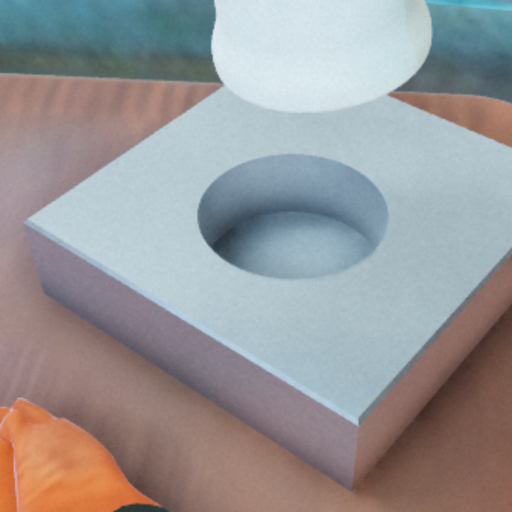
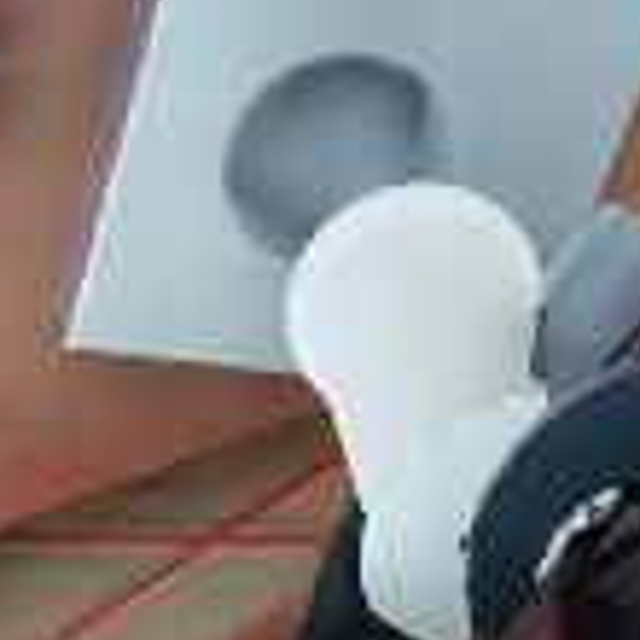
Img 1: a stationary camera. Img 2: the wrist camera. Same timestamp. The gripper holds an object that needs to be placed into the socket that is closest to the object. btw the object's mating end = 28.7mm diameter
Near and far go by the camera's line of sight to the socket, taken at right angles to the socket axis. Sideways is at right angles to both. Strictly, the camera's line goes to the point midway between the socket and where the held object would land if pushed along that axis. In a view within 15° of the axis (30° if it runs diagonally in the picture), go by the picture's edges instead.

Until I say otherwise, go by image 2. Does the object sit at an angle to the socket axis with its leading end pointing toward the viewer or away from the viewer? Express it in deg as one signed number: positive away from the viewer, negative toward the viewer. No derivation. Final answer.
7

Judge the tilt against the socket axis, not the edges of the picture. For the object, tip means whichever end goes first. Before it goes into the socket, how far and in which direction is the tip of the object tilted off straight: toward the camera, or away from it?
7° away from the camera

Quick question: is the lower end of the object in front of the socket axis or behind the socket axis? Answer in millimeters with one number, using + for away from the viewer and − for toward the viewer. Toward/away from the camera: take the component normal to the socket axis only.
4

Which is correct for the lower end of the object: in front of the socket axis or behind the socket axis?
Behind
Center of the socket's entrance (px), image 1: [293, 212]
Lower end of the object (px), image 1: [322, 50]
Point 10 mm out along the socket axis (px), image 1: [293, 159]
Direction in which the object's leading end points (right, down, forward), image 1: [0.12, 0.62, 0.78]
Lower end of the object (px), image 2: [412, 299]
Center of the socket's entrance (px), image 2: [339, 164]
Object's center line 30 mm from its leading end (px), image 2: [478, 434]
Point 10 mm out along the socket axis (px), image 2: [360, 202]
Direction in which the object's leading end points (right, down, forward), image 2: [-0.21, -0.40, 0.89]
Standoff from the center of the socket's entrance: 27 mm
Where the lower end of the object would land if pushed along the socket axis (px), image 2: [352, 186]
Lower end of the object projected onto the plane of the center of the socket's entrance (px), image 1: [316, 211]

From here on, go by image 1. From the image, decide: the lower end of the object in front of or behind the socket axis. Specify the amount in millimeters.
0 mm

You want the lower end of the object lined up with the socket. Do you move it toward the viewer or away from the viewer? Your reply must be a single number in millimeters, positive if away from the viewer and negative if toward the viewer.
0
